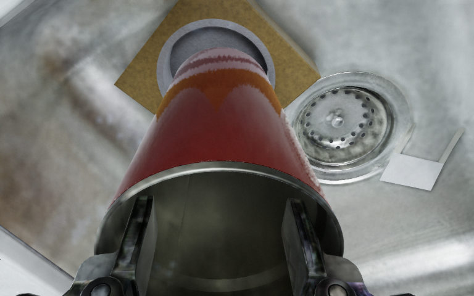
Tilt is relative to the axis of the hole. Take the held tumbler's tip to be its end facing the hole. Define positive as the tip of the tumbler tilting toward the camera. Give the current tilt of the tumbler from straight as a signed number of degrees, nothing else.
-2
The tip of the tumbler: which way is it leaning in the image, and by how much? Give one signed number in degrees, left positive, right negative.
4°
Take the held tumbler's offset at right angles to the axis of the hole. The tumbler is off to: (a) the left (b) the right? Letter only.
b
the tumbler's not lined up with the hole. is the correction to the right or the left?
to the left
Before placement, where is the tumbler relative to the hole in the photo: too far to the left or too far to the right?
It's too far to the right.
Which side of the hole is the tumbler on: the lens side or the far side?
the far side
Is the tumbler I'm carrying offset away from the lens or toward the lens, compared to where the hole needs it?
It's offset away from the lens.
